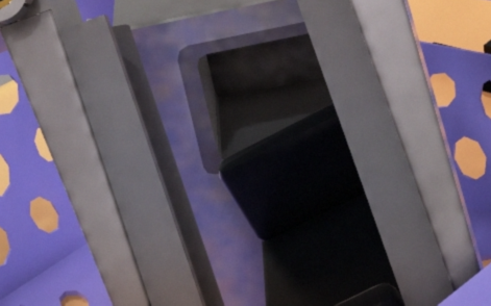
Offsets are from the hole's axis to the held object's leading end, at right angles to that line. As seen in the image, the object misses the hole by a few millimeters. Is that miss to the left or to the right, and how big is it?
To the right, 2.7 mm

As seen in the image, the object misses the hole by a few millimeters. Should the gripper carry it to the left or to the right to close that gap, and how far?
To the left, 2.7 mm

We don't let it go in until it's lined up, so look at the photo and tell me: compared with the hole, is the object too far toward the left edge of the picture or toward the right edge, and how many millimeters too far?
Toward the right edge, 2.7 mm

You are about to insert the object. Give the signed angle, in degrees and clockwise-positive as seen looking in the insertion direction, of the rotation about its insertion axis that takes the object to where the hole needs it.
+17°

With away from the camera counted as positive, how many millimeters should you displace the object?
-13.2 mm

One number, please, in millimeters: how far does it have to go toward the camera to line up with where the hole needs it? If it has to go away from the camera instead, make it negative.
+13.2 mm

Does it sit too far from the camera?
Yes.
